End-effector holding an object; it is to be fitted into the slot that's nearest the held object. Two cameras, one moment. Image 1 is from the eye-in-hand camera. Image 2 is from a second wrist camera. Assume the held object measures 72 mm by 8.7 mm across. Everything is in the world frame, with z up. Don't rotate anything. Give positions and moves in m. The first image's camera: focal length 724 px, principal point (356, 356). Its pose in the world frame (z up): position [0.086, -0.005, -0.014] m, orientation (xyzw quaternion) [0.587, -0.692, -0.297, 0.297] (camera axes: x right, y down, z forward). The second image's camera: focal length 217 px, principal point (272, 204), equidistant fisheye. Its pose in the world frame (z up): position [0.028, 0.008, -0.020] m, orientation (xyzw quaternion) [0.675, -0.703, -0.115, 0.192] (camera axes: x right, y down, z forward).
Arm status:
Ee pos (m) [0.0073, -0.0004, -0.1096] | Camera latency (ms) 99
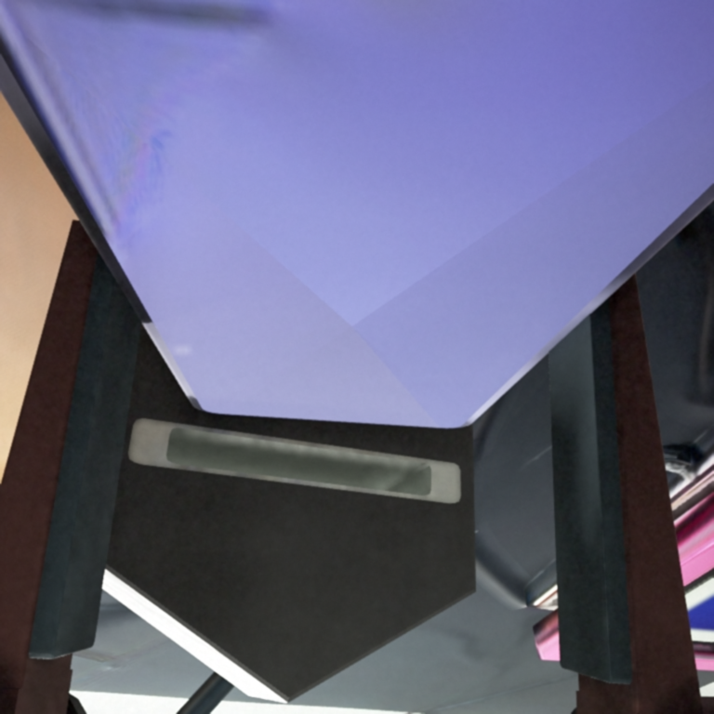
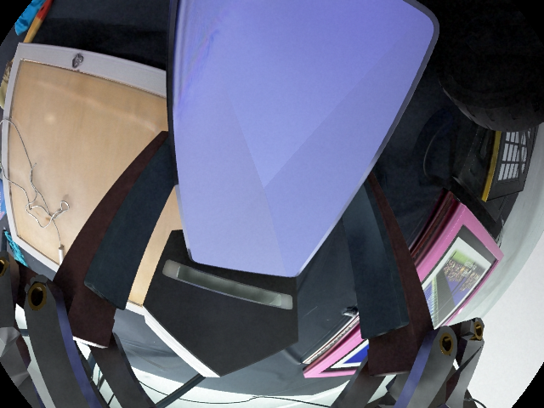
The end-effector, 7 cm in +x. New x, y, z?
[0.0773, -0.0004, -0.1096]

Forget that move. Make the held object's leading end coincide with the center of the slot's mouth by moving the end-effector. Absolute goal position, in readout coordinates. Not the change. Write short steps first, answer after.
Now at [0.0073, -0.0004, -0.1096]
Move by [-0.0092, 0.0091, 0.0106]
x: 0.0073 - 0.0092 = -0.0019
y: -0.0004 + 0.0091 = 0.0087
z: -0.1096 + 0.0106 = -0.0990
Final answer: [-0.0019, 0.0087, -0.0990]

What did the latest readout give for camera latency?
99 ms
